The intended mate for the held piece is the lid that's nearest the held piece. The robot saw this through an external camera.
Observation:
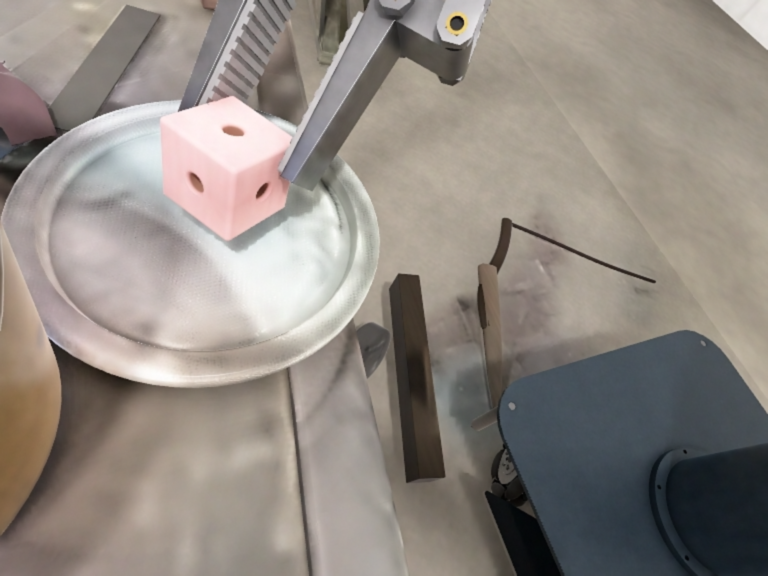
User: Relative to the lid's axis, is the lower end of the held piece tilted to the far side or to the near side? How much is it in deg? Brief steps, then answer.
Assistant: Lower end at (226, 201)
20 mm back along its center line: (231, 154)
If it were straight, that would be at (224, 159)
The difference has a component of 6.1 px to the far side
At about 2.25 px/mm, that's 6.1 / 2.25 = 2.7 mm
Its top leans asin(2.7 / 20) = 8° that way, so its lower end points to the near side
Answer: 8° to the near side

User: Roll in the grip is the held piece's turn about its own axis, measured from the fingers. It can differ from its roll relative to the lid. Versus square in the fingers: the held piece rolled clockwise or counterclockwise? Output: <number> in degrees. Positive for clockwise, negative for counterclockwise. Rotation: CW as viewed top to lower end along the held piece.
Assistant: +8

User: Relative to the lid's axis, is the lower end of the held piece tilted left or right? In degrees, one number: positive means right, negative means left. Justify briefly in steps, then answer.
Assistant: Lower end at (226, 201)
20 mm back along its center line: (231, 154)
If it were straight, that would be at (224, 159)
The difference has a component of 7.0 px right
At about 3.28 px/mm, that's 7.0 / 3.28 = 2.1 mm
Its top leans asin(2.1 / 20) = 6° that way, so its lower end points left
Answer: -6

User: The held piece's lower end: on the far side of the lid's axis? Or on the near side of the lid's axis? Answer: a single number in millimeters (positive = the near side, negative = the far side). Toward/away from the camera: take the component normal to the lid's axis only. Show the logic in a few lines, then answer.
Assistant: Lower end at (226, 201), lid at (213, 213)
Gap along the axis ≈ 12.6 mm
Pushed straight in, it lands at (228, 223)
Its miss has a component of 10.1 px to the near side
Scale that way ≈ 2.06 px/mm
Offset = 10.1 / 2.06 = 4.9 mm
Answer: +4.9

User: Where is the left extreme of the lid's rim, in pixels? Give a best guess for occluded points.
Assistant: (35, 214)

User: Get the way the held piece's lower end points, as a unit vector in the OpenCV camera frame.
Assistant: [-0.33, 0.62, 0.71]

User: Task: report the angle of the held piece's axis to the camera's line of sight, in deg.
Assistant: 49

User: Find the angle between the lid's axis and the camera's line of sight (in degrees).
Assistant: 39
